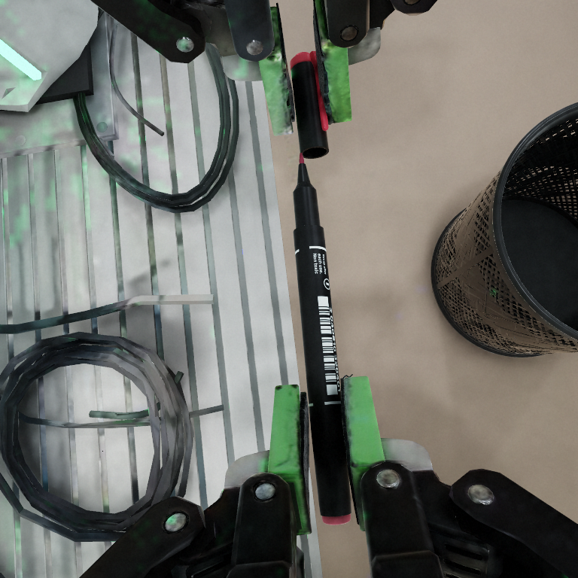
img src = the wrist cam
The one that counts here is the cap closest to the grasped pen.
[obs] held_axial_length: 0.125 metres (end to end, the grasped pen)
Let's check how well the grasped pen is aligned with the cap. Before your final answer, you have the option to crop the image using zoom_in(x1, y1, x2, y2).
zoom_in(250, 130, 350, 230)
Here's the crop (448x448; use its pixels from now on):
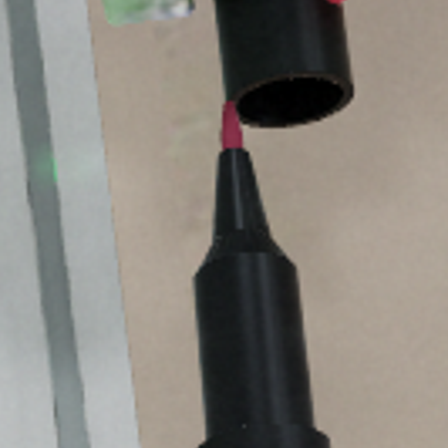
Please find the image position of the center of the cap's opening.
x=290, y=101
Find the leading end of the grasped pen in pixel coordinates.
x=228, y=101
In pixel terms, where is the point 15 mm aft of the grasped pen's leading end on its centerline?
x=244, y=266
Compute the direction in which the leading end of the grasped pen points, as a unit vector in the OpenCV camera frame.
[-0.08, -0.96, 0.27]
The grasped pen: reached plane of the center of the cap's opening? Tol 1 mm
yes
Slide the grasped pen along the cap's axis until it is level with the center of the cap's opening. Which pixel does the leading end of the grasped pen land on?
x=227, y=97
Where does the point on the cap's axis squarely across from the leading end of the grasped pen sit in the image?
x=290, y=105
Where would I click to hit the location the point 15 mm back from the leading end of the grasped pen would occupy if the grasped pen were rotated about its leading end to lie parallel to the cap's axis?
x=249, y=275
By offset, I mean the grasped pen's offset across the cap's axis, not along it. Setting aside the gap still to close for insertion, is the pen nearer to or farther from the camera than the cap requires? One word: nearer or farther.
nearer
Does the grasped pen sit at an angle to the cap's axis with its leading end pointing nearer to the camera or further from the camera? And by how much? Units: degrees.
further, 8°
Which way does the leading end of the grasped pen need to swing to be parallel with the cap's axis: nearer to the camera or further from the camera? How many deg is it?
nearer, 8°
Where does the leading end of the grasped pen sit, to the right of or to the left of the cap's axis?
left
